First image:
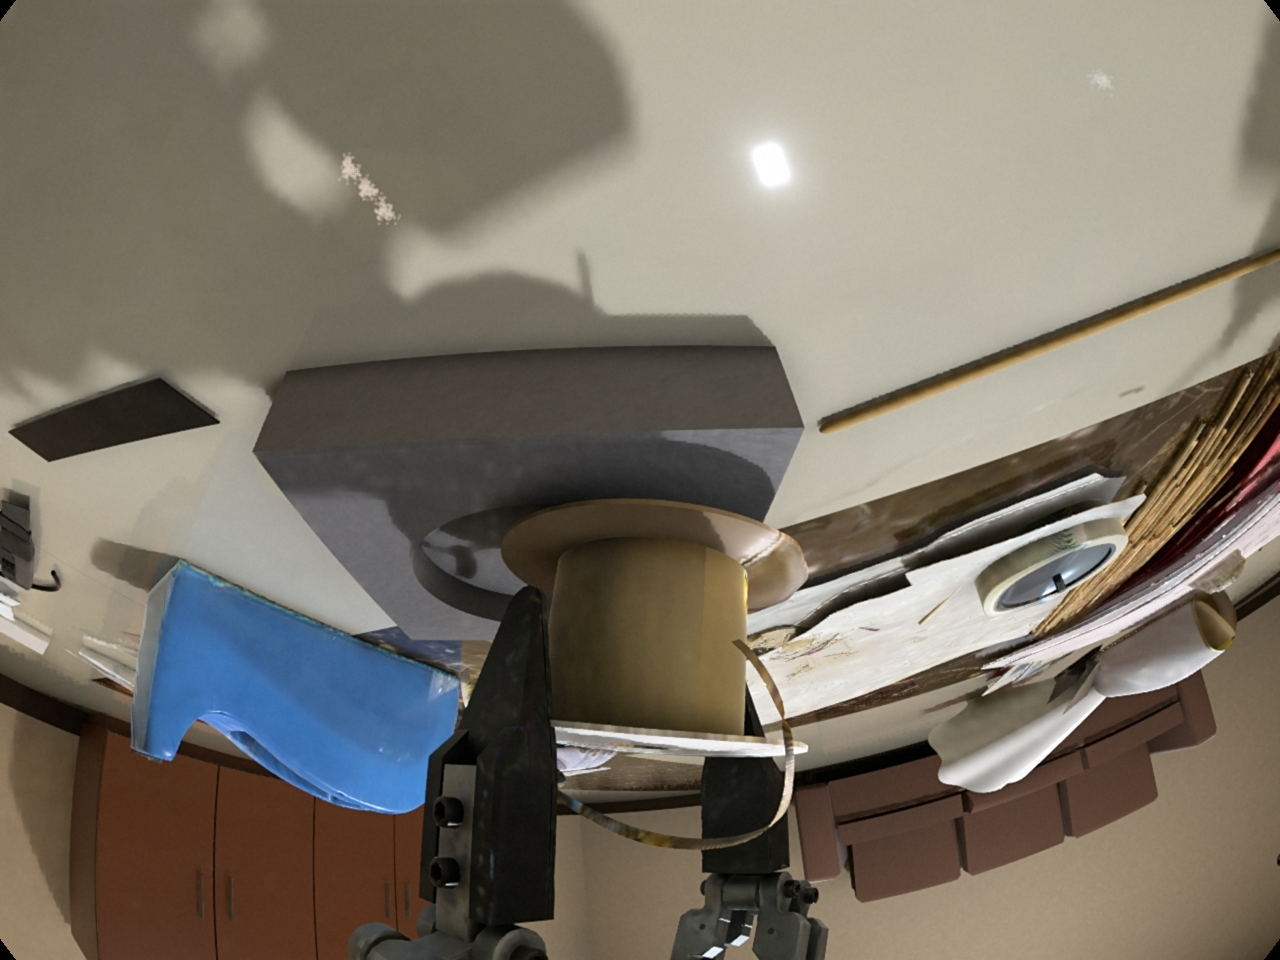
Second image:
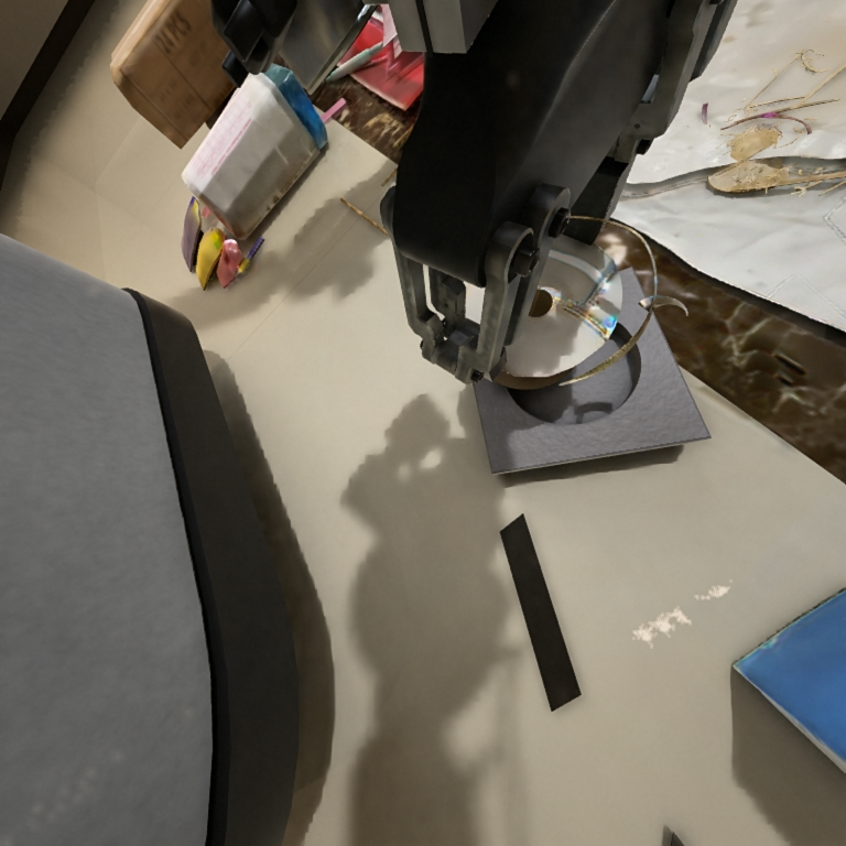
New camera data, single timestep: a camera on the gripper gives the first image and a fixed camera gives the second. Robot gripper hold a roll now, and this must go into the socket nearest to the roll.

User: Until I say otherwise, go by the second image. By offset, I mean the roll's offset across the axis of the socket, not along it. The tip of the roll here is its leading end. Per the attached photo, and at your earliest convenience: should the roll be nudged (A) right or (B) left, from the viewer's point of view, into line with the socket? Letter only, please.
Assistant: A
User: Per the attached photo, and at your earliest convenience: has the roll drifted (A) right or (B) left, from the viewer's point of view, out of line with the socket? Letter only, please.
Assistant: B
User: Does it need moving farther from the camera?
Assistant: No.
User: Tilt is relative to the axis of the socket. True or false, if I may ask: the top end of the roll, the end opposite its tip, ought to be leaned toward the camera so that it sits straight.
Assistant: False
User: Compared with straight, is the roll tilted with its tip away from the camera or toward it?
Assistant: It's tilted with its tip away from the camera.
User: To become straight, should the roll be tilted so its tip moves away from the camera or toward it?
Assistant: It should be tilted so its tip moves toward the camera.
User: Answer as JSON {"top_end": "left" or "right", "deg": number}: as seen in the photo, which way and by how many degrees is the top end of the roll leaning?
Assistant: {"top_end": "right", "deg": 8}
